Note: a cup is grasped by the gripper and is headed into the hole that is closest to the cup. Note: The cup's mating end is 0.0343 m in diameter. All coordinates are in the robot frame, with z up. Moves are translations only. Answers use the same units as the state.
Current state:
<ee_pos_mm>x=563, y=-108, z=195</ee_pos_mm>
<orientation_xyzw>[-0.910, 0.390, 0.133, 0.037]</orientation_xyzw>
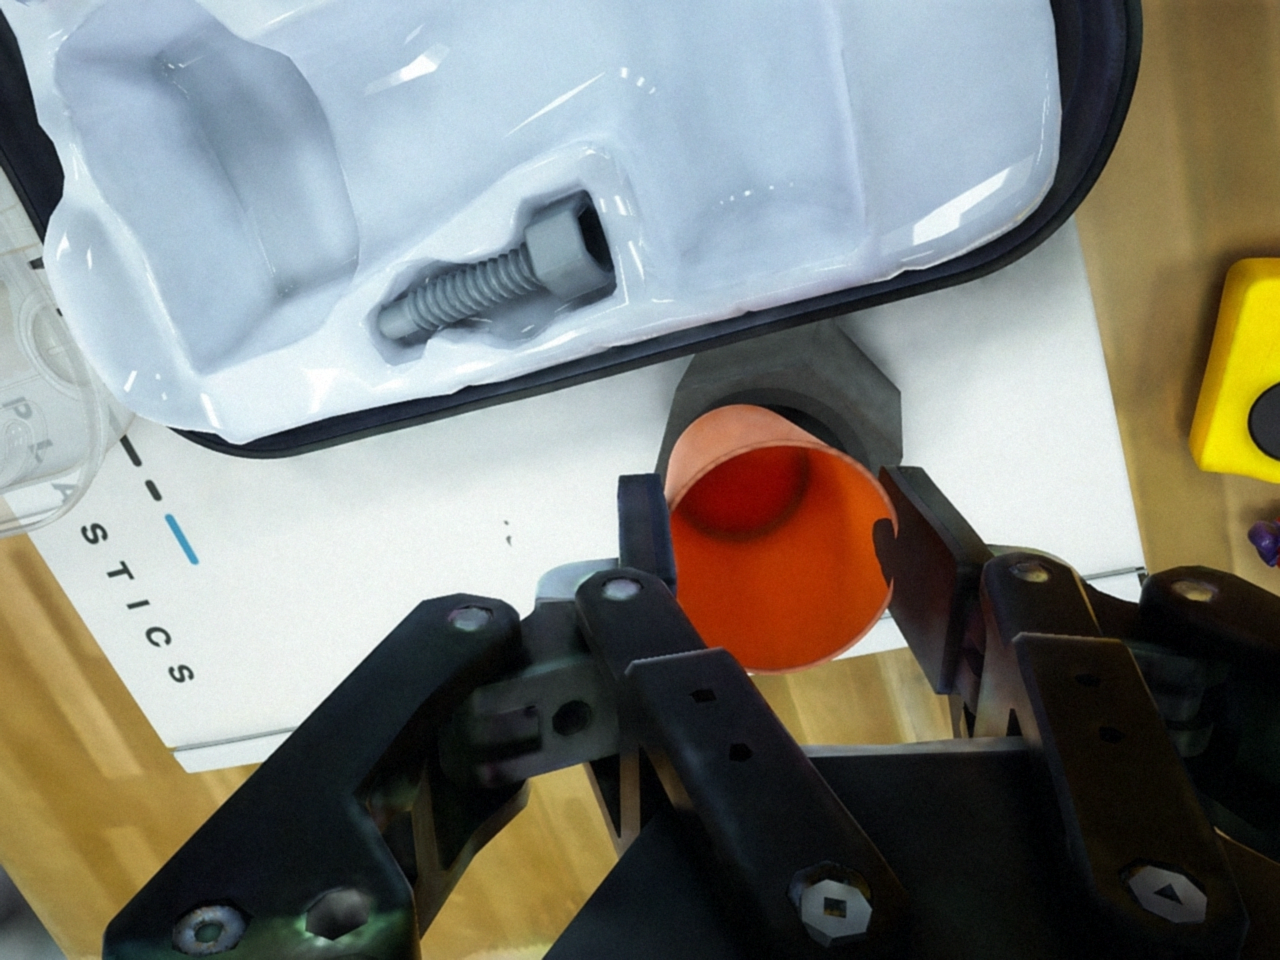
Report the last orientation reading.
[-0.910, 0.390, 0.133, 0.037]
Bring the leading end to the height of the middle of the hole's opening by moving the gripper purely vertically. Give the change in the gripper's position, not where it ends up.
x=0, y=0, z=-7
